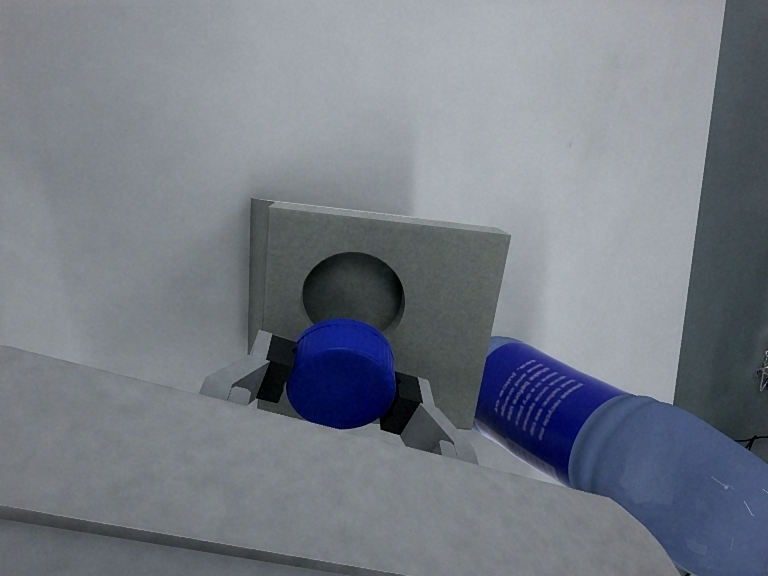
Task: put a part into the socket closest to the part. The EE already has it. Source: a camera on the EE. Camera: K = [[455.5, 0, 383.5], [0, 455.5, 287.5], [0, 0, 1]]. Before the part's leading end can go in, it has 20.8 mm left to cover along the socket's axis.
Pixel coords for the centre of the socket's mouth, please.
(352, 303)
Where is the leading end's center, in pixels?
(342, 360)
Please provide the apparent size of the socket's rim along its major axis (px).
105
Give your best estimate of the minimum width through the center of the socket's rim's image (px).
99
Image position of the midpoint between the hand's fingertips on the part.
(339, 366)
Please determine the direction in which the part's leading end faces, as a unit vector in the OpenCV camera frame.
[-0.06, -0.50, 0.86]
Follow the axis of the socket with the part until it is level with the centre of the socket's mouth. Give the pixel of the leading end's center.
(342, 339)
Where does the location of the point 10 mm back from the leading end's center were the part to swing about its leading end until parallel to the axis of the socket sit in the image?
(341, 372)
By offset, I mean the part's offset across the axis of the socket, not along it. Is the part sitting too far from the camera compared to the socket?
Yes
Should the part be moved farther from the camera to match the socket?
No
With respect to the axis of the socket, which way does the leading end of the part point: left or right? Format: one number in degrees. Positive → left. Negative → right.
-1
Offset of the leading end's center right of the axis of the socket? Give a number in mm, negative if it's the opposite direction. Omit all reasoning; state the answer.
-4.3
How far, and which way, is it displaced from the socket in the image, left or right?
4.3 mm left
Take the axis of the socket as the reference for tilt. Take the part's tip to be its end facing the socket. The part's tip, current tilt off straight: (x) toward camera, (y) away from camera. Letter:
x
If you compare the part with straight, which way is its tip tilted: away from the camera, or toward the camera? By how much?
Toward the camera, 13 degrees
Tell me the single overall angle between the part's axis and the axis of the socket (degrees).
13
